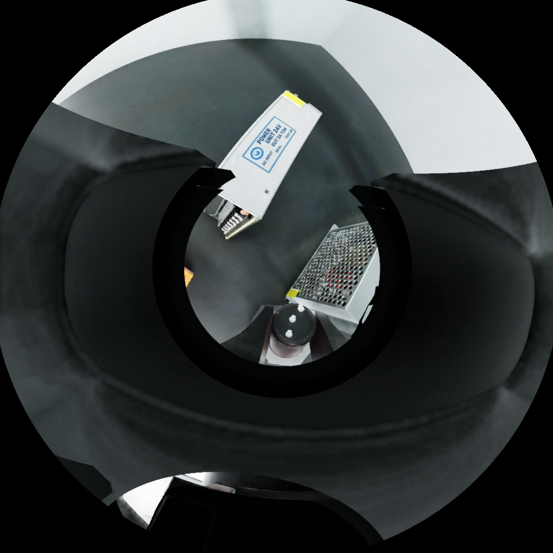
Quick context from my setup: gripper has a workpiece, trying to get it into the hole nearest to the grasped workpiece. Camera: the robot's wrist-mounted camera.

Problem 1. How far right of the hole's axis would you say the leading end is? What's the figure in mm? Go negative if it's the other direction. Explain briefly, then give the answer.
Leading end at [286, 342], hole at [286, 340]
Gap along the axis ≈ 6.5 mm
Pushed straight in, it lands at [286, 340]
Its miss has a component of 0.4 px left
Scale that way ≈ 1.13 px/mm
Offset = 0.4 / 1.13 = 0.4 mm
Answer: -0.4

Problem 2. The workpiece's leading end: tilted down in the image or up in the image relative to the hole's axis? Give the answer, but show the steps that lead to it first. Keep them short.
Leading end at [286, 342]
50 mm back along its center line: [294, 323]
If it were straight, that would be at [287, 358]
The difference has a component of 33.5 px up in the image
At about 1.57 px/mm, that's 33.5 / 1.57 = 21.3 mm
Its back end leans asin(21.3 / 50) = 25° that way, so its leading end points down in the image
Answer: down

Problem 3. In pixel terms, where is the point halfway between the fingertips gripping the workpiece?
[292, 320]

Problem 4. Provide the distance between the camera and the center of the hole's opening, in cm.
17.8 cm

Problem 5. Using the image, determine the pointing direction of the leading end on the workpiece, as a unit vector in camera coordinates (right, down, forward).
[-0.05, 0.54, 0.84]

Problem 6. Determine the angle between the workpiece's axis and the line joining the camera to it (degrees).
15

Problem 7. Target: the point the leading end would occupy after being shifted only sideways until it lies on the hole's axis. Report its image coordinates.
[286, 341]

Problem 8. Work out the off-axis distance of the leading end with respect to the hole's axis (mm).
0.4
